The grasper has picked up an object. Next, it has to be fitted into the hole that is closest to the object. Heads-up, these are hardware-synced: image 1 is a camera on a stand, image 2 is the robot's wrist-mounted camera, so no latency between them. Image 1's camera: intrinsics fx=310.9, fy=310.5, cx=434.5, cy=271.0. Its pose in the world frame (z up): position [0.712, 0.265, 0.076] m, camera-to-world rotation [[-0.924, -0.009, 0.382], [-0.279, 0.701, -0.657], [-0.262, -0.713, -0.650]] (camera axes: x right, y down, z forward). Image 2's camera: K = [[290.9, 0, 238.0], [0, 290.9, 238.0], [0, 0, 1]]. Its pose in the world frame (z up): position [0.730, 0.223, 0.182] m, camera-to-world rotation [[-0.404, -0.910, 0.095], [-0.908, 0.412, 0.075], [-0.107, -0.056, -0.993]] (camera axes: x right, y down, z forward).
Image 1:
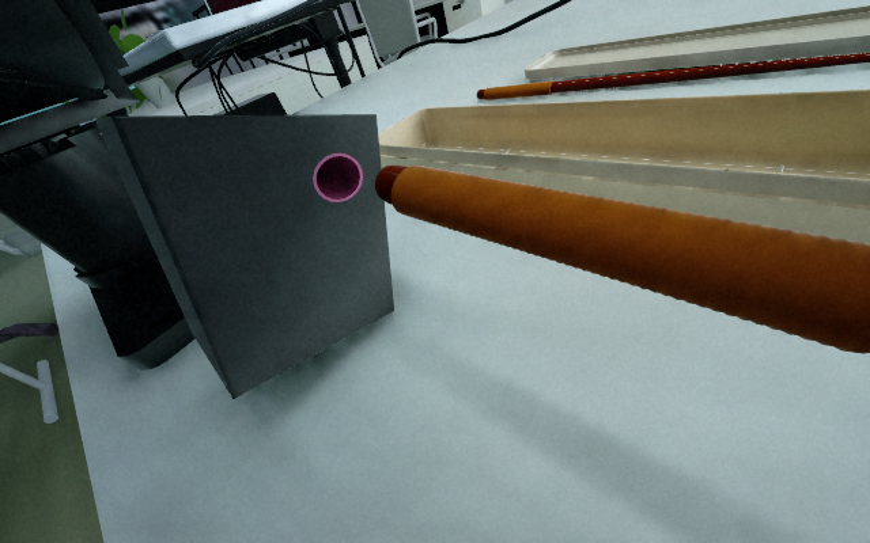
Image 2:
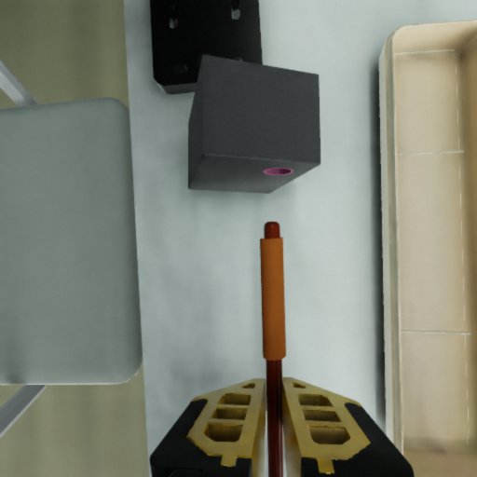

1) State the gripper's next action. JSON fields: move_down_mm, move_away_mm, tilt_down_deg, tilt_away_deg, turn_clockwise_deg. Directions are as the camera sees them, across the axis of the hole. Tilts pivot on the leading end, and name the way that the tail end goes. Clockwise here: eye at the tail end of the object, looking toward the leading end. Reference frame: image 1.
{"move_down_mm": 0.8, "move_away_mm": 4.8, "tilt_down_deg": -2, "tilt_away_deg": -2, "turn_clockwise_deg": 0}
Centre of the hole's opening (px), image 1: (339, 178)
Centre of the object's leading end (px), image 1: (384, 182)
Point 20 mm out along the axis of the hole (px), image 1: (391, 188)
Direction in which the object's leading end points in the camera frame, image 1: [-0.75, -0.33, 0.57]
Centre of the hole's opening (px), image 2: (278, 171)
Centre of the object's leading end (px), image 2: (271, 221)
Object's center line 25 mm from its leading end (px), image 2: (272, 277)
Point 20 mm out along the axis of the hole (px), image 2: (278, 214)
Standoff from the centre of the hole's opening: 23 mm
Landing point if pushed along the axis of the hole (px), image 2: (271, 169)
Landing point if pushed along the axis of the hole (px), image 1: (321, 171)
